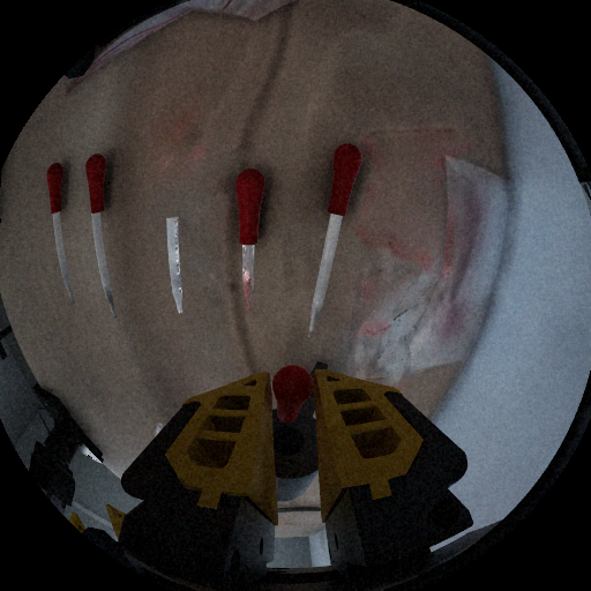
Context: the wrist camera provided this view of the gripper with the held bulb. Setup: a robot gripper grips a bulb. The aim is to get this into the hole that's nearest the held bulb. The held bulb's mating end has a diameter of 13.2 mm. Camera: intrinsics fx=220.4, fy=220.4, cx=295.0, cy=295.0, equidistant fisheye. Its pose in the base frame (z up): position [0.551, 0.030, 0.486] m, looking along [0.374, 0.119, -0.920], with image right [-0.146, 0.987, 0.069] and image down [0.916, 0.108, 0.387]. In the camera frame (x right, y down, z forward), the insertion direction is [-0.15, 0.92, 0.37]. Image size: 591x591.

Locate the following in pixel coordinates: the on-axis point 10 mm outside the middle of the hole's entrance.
(290, 430)
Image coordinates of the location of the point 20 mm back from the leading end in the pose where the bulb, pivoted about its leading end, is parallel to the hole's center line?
(292, 387)
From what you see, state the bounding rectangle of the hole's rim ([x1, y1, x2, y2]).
[270, 426, 305, 454]
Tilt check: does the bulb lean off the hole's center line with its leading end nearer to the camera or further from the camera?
further
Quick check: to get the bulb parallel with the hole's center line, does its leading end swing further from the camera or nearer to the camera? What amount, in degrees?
17 degrees nearer
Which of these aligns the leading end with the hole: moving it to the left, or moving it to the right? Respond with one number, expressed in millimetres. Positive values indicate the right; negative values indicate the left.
3.4
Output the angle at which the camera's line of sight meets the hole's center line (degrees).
31
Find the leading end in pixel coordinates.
(287, 413)
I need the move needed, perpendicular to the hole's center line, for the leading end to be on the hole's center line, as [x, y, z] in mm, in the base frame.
[0.0, 1.1, 10.2]
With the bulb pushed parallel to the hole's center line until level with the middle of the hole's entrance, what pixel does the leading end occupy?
(285, 424)
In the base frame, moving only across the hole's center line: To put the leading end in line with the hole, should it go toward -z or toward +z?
+z
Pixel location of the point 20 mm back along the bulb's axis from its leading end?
(290, 398)
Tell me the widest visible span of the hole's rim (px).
35
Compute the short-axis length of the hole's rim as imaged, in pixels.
28
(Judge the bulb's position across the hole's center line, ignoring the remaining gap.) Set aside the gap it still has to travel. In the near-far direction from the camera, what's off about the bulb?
It's too far from the camera.
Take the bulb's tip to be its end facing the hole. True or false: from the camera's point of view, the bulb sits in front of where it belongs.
False
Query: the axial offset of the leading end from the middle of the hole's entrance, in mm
10.0
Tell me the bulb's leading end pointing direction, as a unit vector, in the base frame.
[0.96, 0.07, -0.28]
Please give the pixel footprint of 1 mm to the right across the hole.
2.0
